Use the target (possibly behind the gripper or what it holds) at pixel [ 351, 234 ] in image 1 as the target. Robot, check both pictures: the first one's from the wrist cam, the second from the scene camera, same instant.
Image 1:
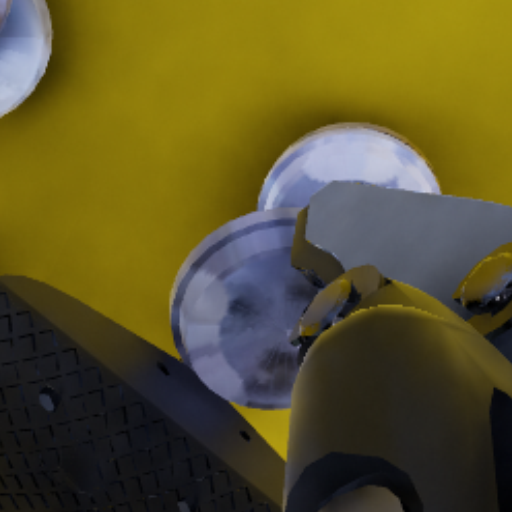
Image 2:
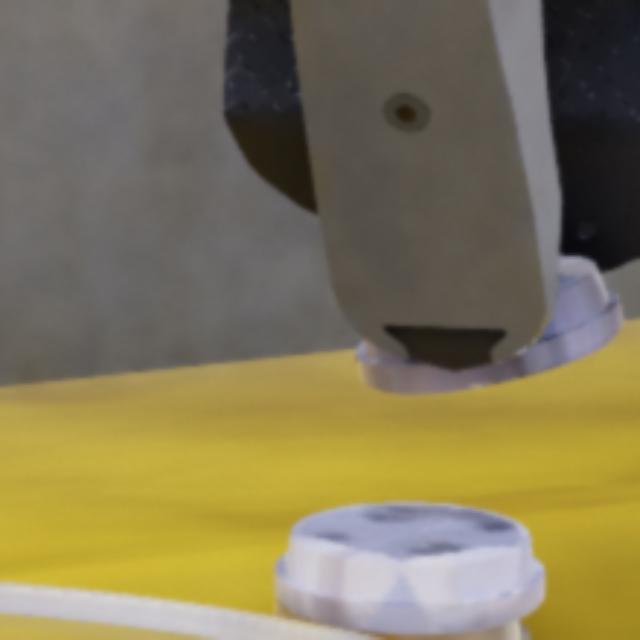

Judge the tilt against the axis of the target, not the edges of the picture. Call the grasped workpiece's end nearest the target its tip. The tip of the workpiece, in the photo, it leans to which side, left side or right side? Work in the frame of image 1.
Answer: left
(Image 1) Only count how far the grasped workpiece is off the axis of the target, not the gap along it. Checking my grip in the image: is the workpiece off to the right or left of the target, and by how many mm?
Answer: Left, 9 mm
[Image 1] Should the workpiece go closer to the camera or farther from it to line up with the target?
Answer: Closer
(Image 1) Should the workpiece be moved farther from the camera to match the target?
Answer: No
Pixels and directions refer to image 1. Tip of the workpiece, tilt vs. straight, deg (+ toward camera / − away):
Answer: 8°
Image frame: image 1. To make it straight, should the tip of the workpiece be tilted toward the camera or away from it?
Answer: The tip should be tilted 8° away from the camera.
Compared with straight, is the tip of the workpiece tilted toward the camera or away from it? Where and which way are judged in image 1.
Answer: The tip is tilted 8° toward the camera.
